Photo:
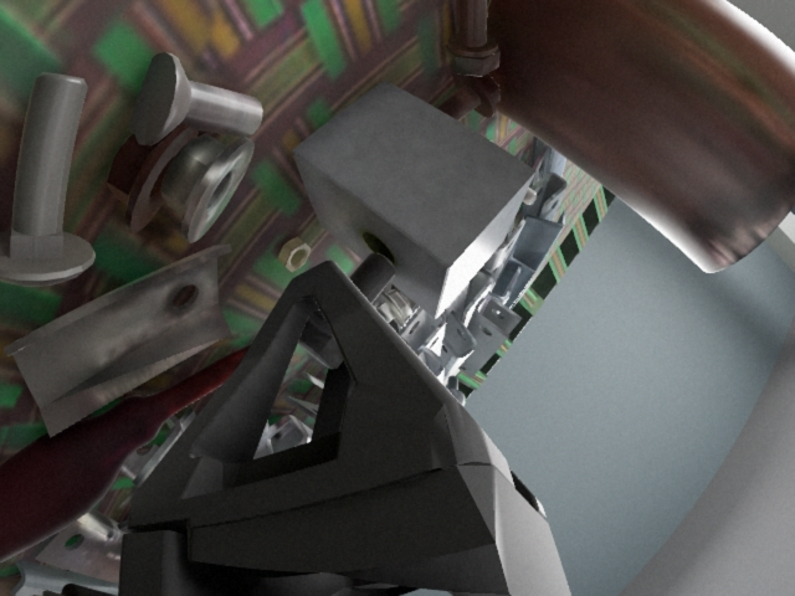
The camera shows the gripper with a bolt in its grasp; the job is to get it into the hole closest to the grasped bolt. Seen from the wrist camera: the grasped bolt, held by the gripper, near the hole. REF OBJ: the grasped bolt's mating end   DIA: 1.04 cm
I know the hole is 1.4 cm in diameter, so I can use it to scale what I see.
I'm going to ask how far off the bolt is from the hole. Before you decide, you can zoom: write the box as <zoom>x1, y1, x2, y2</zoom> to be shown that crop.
<zoom>280, 210, 440, 370</zoom>
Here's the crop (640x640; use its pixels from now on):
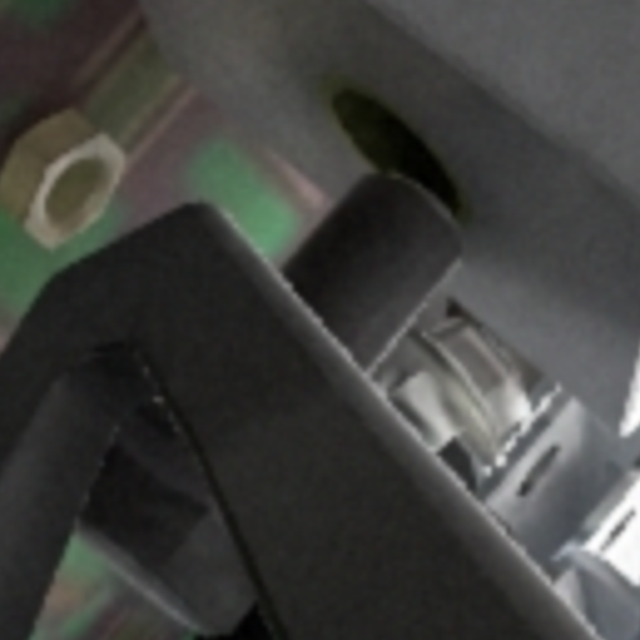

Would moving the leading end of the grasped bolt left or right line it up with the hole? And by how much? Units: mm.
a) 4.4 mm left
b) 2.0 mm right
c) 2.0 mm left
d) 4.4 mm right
a

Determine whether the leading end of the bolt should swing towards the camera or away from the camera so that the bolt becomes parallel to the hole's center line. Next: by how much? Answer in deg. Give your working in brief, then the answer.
If it were straight, the bolt would be seen about 74° from end-on
It's seen about 70° from end-on
Its tail end leans 74 - 70 = 4° towards the camera, so its leading end points away from the camera
So: 4° towards

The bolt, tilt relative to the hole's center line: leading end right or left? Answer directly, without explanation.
left
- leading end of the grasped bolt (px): x=419, y=207
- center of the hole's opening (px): x=394, y=152
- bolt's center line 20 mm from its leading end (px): x=258, y=403
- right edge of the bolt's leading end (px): x=469, y=250
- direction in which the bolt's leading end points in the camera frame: [0.59, -0.75, 0.30]
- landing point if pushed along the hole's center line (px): x=435, y=190
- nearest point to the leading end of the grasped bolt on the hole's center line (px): x=377, y=169
